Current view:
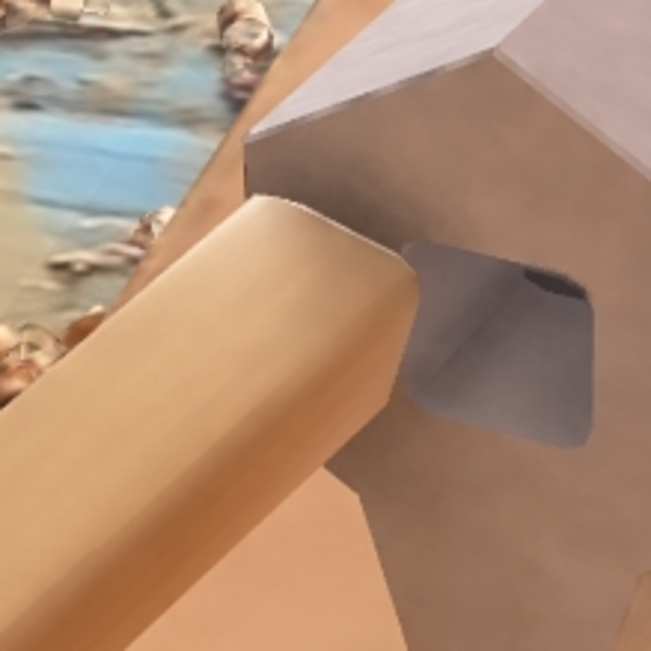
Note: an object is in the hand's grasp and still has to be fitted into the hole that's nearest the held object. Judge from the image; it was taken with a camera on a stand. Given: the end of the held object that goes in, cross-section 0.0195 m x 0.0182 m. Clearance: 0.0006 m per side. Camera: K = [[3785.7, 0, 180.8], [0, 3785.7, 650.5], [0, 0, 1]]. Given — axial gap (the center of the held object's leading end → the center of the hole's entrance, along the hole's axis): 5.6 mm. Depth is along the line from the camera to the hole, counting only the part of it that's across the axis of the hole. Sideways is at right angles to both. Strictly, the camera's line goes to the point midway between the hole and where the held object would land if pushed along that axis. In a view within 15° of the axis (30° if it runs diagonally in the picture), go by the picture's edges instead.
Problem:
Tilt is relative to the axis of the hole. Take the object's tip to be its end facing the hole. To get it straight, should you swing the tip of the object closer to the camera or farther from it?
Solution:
closer

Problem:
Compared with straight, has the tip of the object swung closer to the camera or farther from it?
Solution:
farther

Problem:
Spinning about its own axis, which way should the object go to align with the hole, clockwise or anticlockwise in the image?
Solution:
It should go anticlockwise.

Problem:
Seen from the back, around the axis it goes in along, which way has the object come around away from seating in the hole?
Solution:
Clockwise
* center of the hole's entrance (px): [494, 345]
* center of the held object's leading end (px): [329, 293]
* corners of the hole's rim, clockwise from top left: [395, 232], [594, 281], [592, 457], [399, 405]
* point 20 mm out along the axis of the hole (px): [395, 450]
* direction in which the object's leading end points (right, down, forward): [0.49, -0.48, 0.73]
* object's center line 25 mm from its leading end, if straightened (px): [196, 424]
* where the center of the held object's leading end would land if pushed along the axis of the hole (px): [357, 266]
